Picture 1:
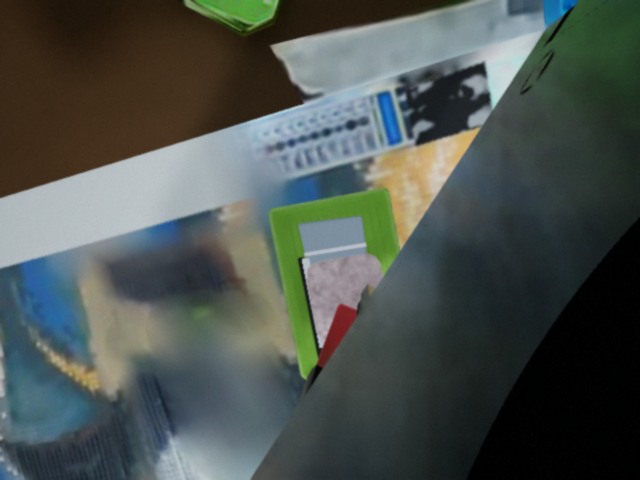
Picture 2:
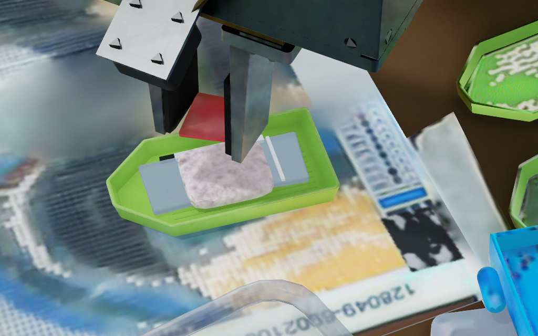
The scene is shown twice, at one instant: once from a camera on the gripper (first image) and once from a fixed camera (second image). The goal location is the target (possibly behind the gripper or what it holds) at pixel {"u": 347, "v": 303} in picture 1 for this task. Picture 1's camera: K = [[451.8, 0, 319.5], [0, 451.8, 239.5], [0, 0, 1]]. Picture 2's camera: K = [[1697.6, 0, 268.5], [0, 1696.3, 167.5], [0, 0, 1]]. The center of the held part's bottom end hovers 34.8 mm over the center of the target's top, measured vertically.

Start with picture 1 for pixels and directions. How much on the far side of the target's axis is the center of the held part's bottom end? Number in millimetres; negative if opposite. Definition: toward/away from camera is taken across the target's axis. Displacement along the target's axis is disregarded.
+2
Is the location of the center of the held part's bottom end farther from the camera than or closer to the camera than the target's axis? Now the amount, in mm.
2 mm farther
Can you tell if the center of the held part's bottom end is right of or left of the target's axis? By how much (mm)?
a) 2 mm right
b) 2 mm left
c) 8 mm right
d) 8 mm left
c
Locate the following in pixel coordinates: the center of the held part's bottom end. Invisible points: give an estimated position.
(362, 347)
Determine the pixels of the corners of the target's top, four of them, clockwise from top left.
(305, 269), (376, 258), (390, 337), (321, 346)
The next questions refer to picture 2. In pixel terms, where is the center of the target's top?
(225, 166)
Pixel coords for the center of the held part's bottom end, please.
(215, 121)
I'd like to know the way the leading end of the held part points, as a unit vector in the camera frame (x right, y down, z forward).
[-0.01, 0.67, 0.74]
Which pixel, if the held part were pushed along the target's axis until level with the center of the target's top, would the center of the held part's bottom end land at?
(218, 180)
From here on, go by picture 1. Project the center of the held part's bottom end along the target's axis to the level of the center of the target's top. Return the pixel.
(366, 311)
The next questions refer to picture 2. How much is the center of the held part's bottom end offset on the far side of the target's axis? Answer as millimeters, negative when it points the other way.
-7
